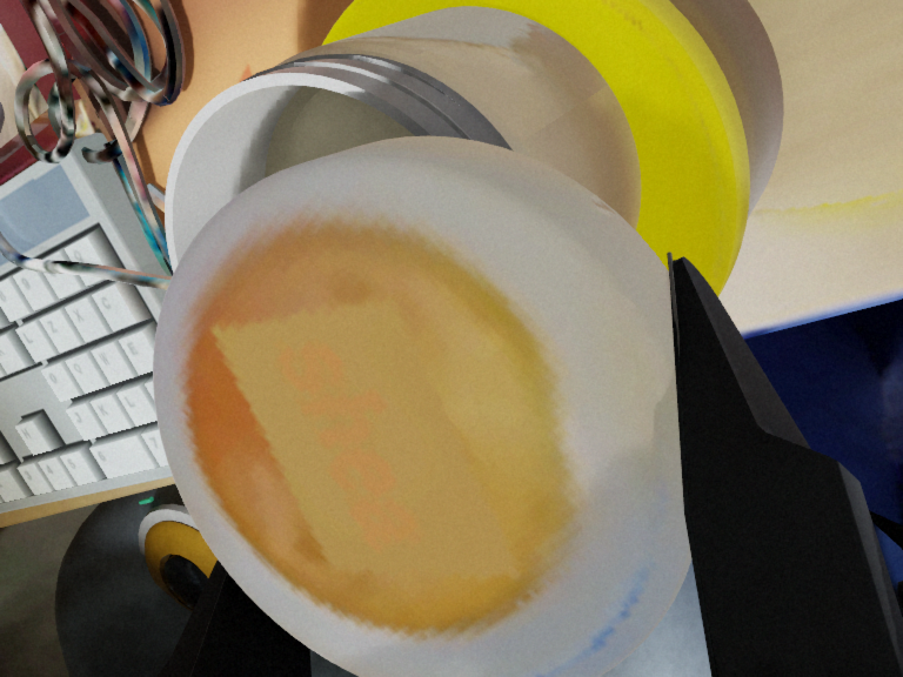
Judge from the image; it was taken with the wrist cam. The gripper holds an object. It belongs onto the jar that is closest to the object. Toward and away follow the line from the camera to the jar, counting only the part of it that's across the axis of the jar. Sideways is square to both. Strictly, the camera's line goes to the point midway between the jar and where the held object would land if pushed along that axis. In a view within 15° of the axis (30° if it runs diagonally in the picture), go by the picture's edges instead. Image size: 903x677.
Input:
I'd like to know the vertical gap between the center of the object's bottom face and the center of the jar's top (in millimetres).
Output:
11.4 mm

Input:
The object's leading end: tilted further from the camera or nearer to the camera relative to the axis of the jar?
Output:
Further

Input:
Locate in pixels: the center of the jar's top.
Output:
x=326, y=286

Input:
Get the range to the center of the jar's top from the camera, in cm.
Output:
13.1 cm

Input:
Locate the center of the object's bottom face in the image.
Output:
x=444, y=405

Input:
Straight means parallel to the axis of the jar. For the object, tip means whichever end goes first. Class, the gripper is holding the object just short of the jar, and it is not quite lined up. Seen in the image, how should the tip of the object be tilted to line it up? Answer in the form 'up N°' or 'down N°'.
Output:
up 2°

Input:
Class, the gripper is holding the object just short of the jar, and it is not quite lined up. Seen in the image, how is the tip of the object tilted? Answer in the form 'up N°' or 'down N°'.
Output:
down 2°

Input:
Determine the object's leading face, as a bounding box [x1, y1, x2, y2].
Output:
[224, 135, 719, 632]

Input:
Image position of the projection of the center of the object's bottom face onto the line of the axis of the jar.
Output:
x=279, y=318

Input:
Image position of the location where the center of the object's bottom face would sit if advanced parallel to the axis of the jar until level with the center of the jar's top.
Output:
x=482, y=365

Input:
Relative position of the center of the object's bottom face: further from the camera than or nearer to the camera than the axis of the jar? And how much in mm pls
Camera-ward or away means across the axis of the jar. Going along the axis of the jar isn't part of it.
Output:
Nearer, 12.8 mm

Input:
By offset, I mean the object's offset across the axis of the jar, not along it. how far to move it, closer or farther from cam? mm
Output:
farther, 12.8 mm

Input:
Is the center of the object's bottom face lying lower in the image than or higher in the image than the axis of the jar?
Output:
Lower

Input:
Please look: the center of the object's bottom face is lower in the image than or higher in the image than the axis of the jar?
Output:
Lower

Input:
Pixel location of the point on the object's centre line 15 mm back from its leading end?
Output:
x=392, y=457

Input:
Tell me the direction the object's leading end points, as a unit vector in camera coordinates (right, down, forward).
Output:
[0.39, -0.33, 0.86]
